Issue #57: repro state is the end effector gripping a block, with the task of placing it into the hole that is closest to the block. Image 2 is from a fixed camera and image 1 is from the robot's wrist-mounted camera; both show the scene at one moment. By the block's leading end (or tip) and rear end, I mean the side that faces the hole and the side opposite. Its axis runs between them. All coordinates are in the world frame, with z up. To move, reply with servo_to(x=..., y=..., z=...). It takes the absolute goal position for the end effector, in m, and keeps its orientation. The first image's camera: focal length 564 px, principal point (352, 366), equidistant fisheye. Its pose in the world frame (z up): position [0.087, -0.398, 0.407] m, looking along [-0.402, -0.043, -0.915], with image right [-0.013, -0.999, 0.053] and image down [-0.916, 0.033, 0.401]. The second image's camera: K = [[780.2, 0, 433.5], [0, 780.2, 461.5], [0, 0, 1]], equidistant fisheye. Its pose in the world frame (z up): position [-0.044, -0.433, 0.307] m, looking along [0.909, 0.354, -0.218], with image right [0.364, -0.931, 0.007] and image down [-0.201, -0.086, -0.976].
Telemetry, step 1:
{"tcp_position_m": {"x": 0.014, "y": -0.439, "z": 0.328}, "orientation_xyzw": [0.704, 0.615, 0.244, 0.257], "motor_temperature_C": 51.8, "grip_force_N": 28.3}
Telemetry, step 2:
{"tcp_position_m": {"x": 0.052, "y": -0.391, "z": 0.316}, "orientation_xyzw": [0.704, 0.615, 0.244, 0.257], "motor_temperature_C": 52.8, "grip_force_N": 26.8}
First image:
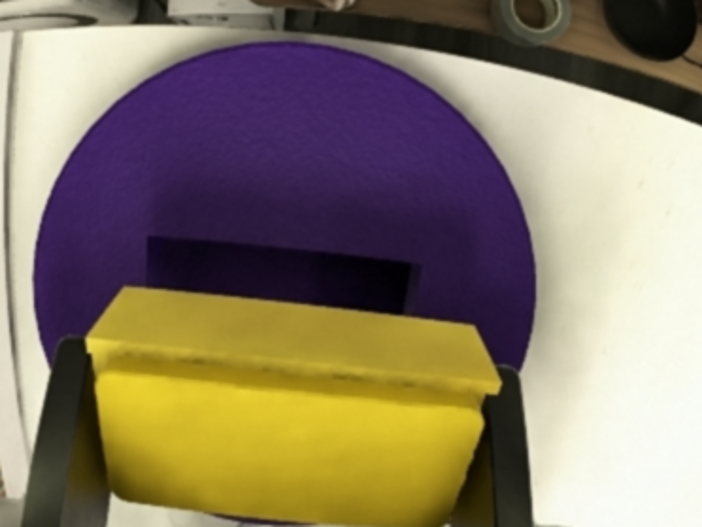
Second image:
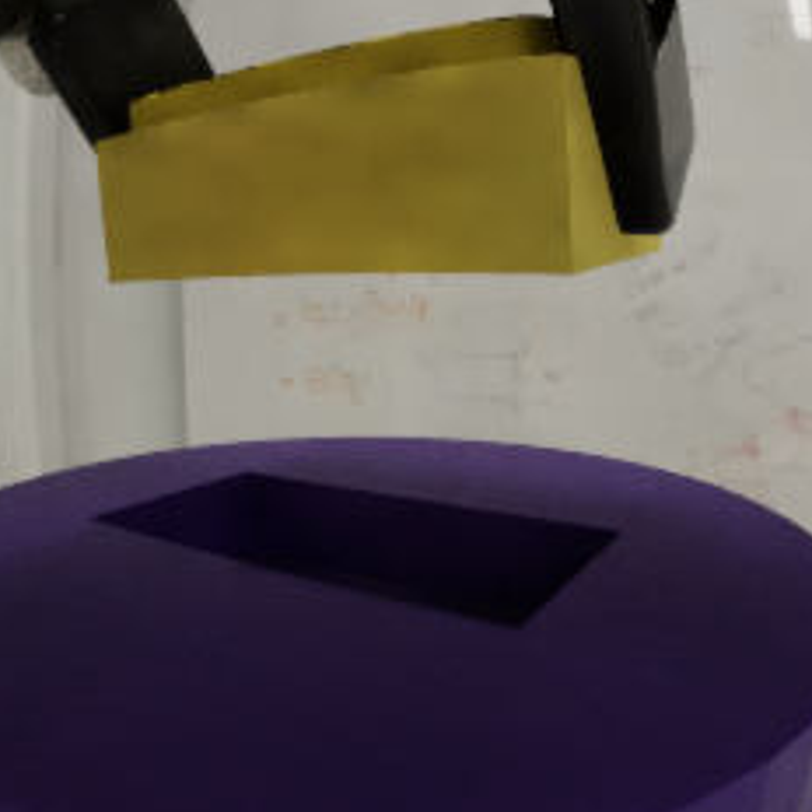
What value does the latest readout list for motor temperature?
52.8 C

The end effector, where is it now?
{"x": 0.052, "y": -0.391, "z": 0.316}
